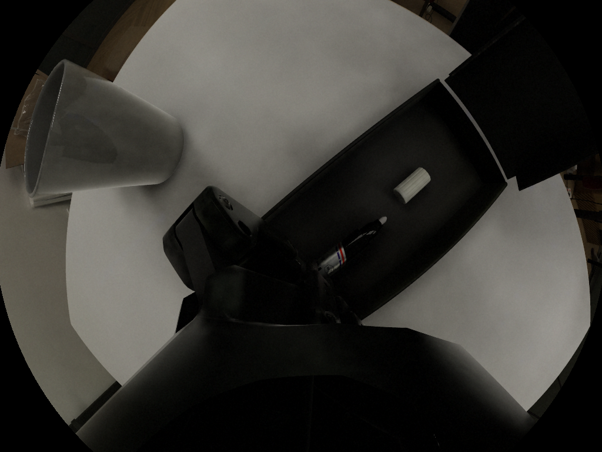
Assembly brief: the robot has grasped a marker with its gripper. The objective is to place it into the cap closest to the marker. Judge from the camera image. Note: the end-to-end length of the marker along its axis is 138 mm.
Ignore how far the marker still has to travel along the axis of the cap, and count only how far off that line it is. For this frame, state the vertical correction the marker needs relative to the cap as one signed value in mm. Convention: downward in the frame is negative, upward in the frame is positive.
+5.0 mm
